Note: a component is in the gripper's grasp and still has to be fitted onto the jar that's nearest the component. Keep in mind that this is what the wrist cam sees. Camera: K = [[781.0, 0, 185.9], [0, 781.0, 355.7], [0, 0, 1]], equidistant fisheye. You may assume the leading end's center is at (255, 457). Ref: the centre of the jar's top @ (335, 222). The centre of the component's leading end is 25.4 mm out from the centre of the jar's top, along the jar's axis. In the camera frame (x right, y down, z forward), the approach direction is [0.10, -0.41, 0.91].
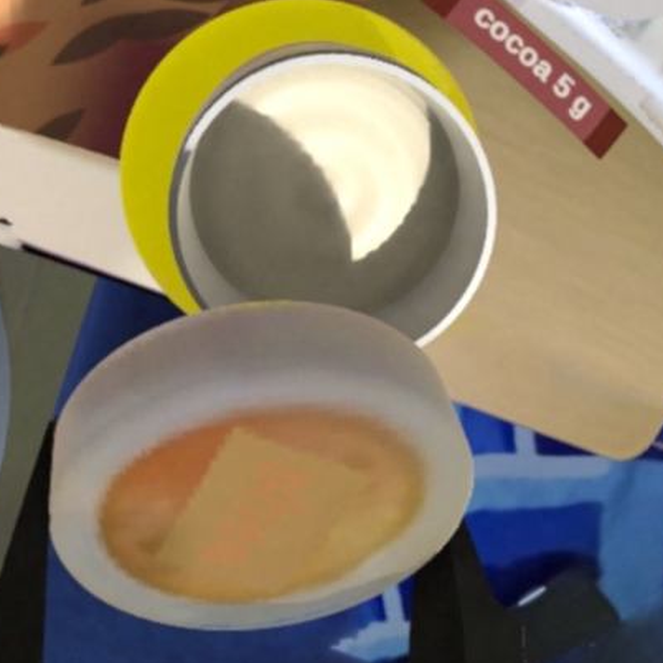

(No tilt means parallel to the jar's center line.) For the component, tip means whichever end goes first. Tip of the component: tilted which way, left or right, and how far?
7° to the left

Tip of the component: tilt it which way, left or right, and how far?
7° to the right

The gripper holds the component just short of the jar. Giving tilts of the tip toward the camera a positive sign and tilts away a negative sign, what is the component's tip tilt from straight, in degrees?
+19°

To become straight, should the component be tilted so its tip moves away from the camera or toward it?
It should be tilted so its tip moves away from the camera.

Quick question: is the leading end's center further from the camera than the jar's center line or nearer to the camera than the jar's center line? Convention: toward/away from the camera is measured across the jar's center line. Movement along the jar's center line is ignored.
Further

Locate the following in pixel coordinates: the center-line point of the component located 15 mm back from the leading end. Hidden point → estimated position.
(266, 528)

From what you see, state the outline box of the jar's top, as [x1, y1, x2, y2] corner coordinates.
[169, 55, 494, 372]

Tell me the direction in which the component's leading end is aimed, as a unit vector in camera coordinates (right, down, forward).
[-0.07, -0.67, 0.74]

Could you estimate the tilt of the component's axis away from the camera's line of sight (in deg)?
50°

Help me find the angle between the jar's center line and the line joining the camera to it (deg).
15°

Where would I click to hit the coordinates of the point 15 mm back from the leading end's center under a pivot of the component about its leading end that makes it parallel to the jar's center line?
(252, 507)

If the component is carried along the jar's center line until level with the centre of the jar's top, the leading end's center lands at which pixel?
(257, 390)
